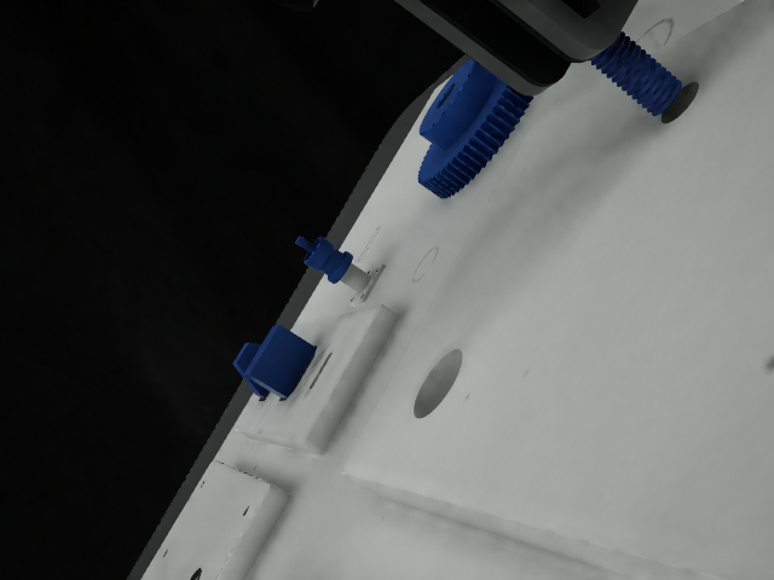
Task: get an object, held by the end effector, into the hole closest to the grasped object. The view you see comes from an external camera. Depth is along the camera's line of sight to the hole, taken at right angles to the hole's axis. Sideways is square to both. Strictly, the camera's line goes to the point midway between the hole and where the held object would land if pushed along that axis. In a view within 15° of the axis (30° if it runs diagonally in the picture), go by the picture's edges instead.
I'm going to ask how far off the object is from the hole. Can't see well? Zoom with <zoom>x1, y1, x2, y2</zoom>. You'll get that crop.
<zoom>610, 0, 770, 160</zoom>
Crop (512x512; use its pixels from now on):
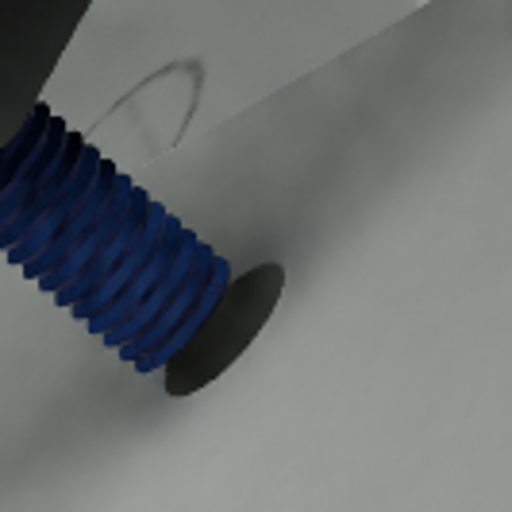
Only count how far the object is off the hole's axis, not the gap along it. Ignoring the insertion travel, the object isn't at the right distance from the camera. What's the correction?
Bring it closer to the camera.
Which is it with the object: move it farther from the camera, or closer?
Move it closer to the camera, 2.0 mm.
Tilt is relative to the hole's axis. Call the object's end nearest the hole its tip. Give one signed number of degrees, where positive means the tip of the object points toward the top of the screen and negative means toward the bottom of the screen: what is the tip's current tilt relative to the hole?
-1.8
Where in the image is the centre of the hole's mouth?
(222, 328)
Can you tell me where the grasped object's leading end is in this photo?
(183, 318)
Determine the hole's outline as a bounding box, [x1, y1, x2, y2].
[164, 263, 281, 394]
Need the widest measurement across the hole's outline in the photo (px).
165
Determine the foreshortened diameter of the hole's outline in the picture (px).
56
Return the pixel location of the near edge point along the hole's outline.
(244, 346)
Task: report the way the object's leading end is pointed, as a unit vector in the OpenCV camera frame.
[0.79, 0.58, 0.21]
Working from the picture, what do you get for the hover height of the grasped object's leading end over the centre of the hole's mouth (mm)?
1.5
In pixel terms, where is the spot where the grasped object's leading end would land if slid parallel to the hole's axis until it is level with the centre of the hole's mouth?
(202, 333)
